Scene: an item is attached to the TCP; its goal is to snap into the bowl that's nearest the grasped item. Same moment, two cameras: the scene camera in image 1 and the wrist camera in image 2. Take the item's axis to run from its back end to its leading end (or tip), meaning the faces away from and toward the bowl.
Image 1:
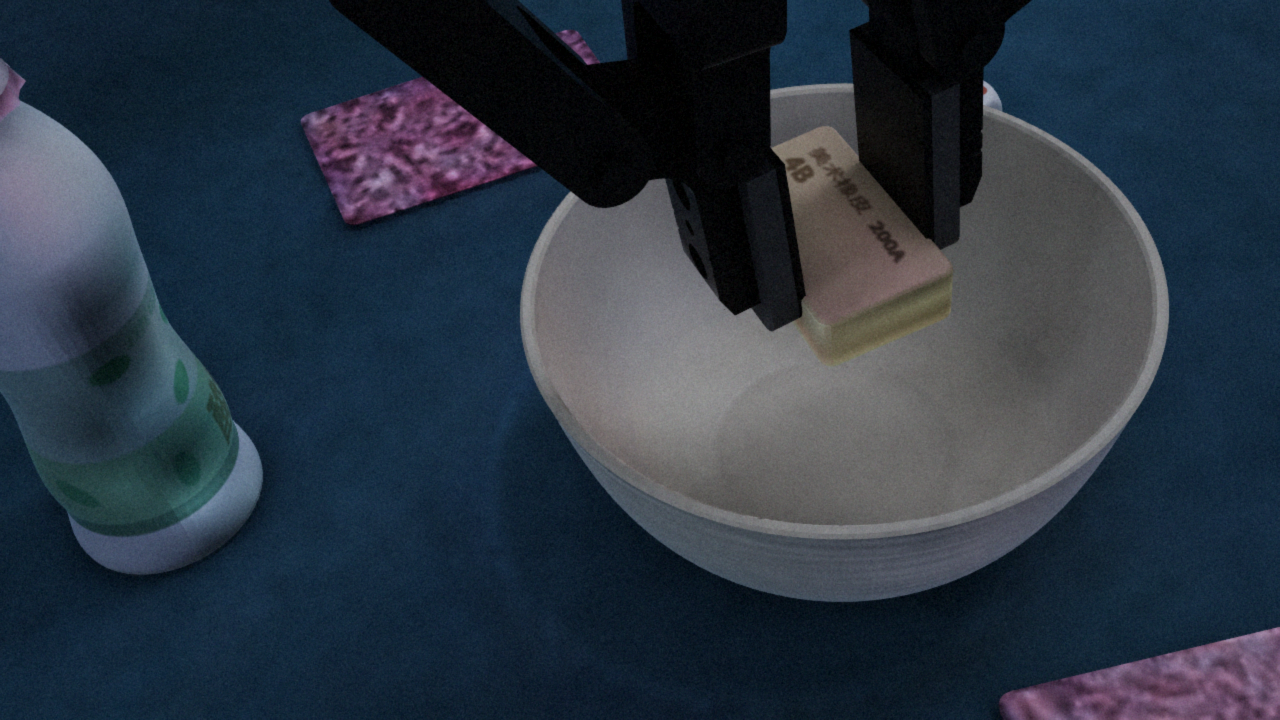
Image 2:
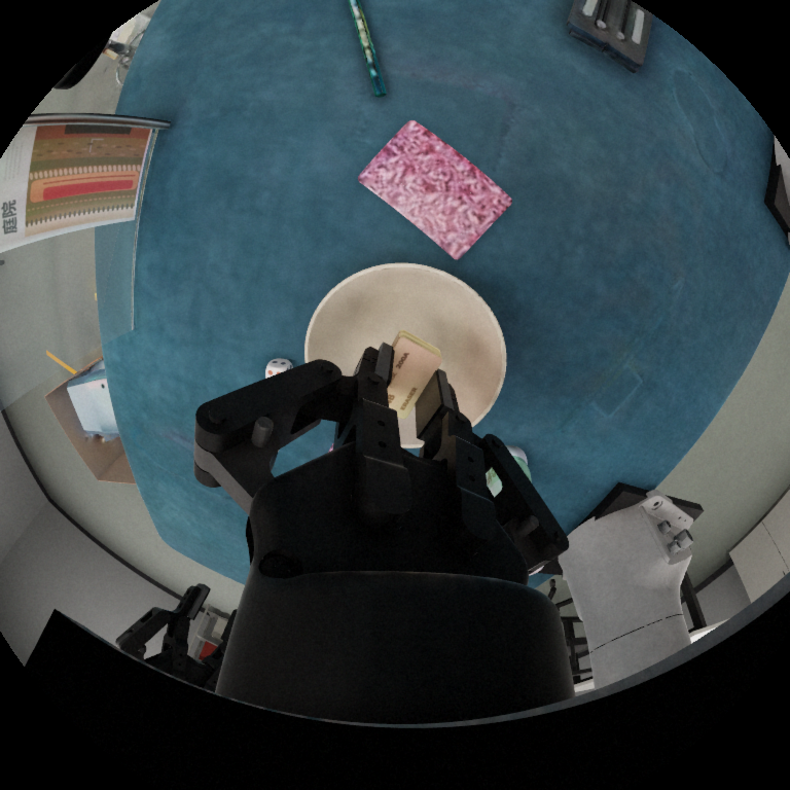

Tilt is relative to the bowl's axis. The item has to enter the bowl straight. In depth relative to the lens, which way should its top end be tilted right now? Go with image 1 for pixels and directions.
Away from the lens
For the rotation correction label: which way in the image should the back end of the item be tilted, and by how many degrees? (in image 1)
Right, 2°
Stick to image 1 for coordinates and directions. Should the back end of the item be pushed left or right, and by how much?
Right, 2°
